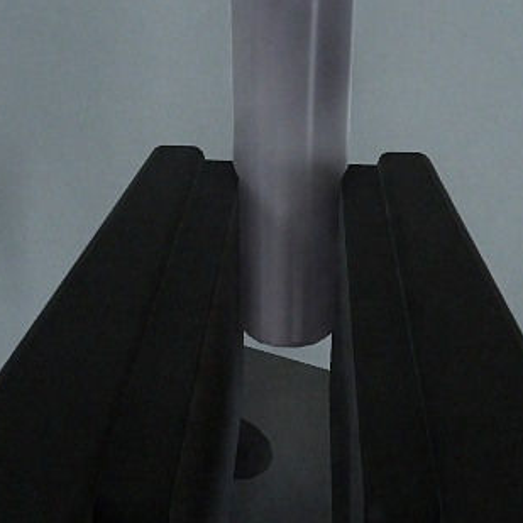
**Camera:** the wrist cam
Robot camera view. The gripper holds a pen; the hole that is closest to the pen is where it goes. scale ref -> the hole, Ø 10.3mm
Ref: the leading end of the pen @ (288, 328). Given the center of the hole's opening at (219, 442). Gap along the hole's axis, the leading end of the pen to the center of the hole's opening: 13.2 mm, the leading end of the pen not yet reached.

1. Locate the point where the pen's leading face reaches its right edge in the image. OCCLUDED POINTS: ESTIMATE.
(339, 332)
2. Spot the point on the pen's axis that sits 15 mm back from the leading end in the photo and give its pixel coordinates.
(290, 156)
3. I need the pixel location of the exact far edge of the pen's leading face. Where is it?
(294, 306)
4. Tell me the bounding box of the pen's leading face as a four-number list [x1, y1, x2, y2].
[236, 306, 339, 352]
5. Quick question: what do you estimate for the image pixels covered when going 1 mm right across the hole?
11.0
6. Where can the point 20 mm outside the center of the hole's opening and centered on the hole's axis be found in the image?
(284, 249)
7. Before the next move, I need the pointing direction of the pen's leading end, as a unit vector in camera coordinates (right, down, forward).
[-0.02, 0.91, 0.42]
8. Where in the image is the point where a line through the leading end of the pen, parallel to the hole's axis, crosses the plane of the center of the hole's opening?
(245, 449)
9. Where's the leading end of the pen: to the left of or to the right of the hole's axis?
right
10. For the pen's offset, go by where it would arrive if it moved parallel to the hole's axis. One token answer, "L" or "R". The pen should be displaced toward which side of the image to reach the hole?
L
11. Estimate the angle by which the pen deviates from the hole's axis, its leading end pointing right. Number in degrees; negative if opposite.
17
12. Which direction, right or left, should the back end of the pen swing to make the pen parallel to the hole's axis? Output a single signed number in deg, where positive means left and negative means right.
-17
